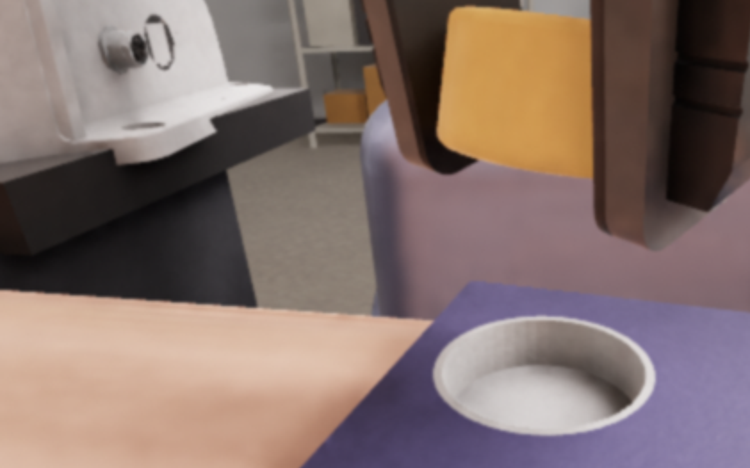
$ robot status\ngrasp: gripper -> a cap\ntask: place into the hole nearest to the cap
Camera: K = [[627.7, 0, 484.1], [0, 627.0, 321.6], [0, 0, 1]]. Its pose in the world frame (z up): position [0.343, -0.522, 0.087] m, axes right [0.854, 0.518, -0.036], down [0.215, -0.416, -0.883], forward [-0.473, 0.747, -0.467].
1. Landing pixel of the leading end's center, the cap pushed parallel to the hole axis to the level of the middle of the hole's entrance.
(547,367)
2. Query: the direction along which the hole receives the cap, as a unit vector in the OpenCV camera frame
[0.04, 0.88, 0.47]
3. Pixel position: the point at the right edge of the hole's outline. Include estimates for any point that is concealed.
(645,368)
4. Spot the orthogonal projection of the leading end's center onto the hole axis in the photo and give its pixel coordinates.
(544,155)
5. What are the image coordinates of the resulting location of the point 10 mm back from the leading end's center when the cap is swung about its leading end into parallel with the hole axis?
(550,77)
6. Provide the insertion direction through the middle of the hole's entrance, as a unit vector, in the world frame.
[0.00, 0.00, -1.00]
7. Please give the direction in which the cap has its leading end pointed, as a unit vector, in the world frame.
[-0.10, -0.15, -0.98]
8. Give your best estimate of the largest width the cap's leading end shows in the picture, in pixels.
232
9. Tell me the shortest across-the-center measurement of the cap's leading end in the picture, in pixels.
34
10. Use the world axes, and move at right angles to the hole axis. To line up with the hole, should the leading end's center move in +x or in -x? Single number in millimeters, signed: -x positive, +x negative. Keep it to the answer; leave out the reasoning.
0.8
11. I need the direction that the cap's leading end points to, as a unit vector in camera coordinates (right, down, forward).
[-0.13, 0.91, 0.40]
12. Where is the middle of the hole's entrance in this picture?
(542,366)
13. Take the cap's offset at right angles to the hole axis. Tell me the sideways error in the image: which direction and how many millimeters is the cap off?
Right, 0.8 mm
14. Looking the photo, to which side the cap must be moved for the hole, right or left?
Left
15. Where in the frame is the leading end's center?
(549,156)
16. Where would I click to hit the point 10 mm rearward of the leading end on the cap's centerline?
(562,77)
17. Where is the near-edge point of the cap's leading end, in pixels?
(552,176)
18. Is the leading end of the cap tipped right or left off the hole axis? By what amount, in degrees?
9 deg left
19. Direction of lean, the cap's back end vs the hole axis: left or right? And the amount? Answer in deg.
9 deg right
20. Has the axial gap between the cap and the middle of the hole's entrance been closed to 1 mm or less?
no
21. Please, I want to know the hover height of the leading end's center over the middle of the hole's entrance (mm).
33.7
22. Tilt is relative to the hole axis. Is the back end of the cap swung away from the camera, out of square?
Yes
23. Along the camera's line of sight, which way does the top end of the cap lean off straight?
Away from the camera
